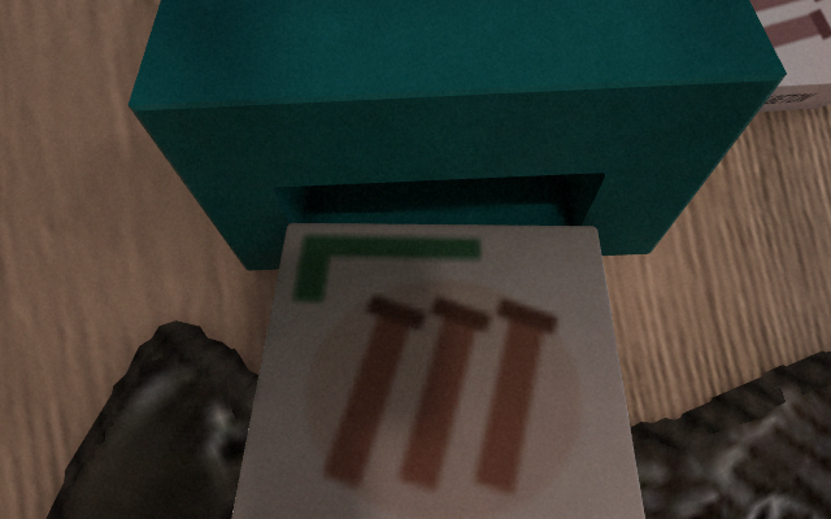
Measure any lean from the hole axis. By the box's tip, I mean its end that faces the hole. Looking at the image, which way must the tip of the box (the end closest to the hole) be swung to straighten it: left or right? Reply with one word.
left

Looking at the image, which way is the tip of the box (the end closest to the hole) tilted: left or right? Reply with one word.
right

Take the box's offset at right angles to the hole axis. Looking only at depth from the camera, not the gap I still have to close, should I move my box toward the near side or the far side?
Toward the near side.

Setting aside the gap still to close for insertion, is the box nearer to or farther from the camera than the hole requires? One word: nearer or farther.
farther
